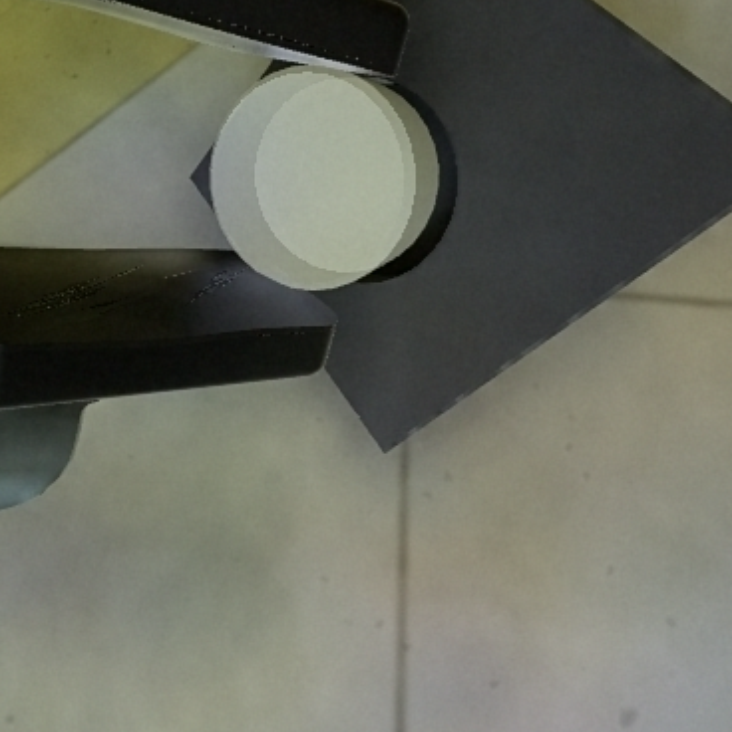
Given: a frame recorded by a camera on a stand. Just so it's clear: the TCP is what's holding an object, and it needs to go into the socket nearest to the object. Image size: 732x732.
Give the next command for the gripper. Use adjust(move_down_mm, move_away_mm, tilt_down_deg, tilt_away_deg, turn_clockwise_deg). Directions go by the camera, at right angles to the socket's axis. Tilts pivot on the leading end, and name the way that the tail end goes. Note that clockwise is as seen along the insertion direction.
adjust(0.7, 0.3, -2, 9, 0)
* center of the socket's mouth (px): (354, 181)
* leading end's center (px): (338, 176)
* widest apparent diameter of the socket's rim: 206 px
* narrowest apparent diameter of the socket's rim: 184 px
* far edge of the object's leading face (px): (254, 178)
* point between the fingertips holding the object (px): (318, 180)
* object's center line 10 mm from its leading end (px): (309, 178)
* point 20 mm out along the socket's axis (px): (272, 183)
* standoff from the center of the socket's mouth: 5.0 mm
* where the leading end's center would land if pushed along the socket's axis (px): (356, 176)
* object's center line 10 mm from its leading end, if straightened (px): (298, 176)
